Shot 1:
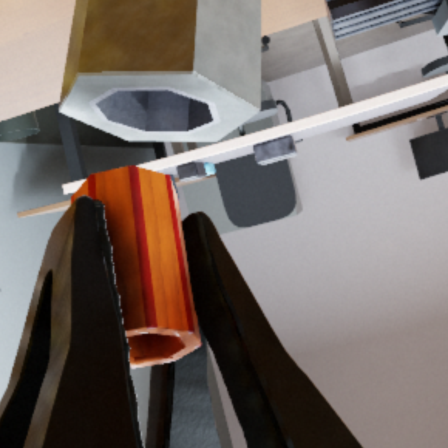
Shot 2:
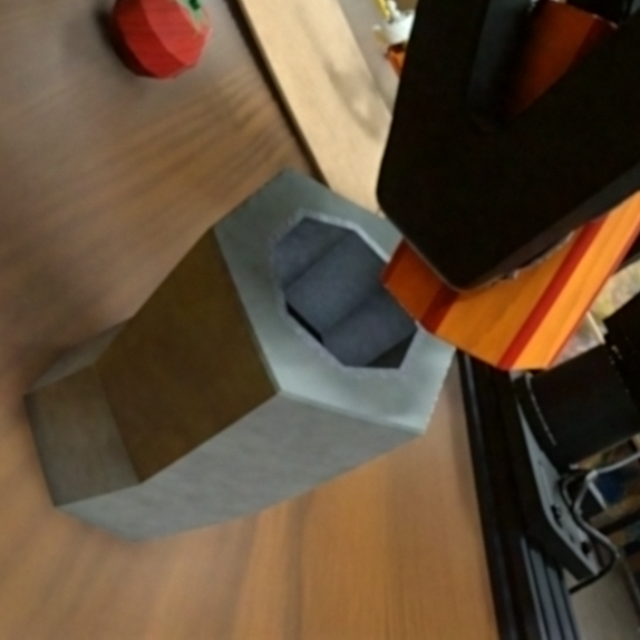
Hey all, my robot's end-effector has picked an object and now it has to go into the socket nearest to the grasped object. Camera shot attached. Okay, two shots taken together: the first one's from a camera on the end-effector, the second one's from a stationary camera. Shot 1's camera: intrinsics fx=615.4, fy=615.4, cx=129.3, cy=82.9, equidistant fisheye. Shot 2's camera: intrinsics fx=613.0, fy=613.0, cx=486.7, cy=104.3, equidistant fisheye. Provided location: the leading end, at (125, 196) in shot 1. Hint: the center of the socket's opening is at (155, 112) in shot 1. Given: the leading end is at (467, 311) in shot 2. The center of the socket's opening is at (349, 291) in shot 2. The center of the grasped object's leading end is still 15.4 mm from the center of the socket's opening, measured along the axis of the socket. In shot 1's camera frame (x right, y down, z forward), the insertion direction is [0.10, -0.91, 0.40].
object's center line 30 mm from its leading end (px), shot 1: (138, 329)
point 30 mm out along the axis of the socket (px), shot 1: (141, 261)
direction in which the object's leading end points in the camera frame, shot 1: [-0.09, -0.71, 0.70]
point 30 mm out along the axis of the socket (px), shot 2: (516, 156)
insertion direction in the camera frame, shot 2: [-0.71, 0.63, 0.30]
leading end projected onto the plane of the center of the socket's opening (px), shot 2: (381, 369)
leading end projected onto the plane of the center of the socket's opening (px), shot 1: (132, 127)

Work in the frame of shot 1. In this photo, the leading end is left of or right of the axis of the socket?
left

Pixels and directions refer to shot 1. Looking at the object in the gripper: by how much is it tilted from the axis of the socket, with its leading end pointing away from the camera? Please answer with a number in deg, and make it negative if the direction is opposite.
21.3

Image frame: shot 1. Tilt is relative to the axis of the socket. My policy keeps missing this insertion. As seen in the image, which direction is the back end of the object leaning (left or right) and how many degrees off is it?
Right, 10.2 degrees

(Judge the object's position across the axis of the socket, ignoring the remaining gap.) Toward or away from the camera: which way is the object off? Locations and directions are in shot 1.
Away from the camera
